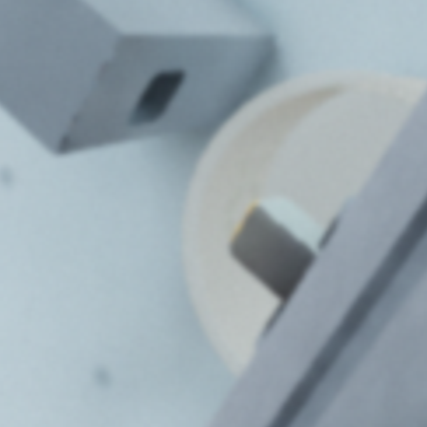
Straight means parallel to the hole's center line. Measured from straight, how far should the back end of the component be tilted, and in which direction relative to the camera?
8°, away from the camera
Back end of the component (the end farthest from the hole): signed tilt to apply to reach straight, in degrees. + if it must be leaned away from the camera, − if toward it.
8°
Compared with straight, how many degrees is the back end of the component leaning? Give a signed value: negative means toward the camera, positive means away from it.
-8°
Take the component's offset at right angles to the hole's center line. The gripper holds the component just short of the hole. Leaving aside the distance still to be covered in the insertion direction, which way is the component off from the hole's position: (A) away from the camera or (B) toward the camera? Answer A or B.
B
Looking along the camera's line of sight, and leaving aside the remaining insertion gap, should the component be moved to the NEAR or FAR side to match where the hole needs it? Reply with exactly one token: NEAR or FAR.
FAR
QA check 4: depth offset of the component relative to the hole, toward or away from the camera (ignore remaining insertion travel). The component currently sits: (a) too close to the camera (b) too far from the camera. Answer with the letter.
a
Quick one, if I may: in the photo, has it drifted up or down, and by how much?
Down, 8.1 mm
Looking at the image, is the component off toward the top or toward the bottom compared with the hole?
It's off toward the bottom of the image.
